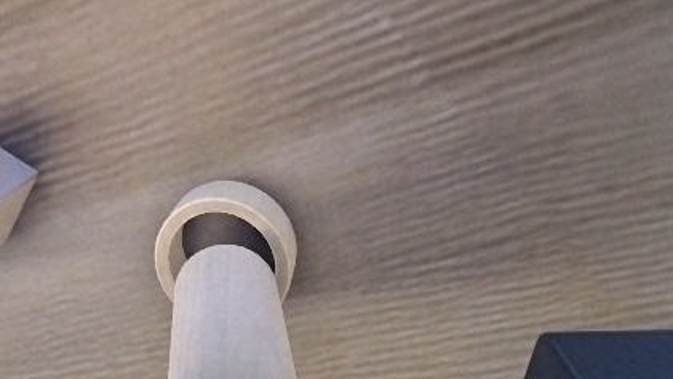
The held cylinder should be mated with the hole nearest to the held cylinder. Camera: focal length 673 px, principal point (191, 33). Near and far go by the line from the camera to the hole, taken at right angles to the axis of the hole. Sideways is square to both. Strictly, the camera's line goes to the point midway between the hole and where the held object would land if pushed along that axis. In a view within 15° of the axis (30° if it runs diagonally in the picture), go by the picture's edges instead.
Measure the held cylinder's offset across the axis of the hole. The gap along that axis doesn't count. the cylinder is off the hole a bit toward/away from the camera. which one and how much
away, 4 mm
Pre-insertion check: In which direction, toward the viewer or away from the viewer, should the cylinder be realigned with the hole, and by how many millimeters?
Toward the viewer, 4 mm
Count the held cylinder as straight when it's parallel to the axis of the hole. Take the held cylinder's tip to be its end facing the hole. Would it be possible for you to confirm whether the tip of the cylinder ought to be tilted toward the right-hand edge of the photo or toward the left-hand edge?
It ought to be tilted toward the right-hand edge.
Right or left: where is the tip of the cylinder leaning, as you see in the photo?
left
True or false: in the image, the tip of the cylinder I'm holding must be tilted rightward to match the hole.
True
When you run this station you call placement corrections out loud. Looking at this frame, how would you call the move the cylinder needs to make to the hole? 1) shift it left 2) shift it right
1
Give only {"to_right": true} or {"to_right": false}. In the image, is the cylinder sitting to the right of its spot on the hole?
{"to_right": true}
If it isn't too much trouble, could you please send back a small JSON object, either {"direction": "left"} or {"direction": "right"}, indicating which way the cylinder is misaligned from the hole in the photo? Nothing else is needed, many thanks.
{"direction": "right"}
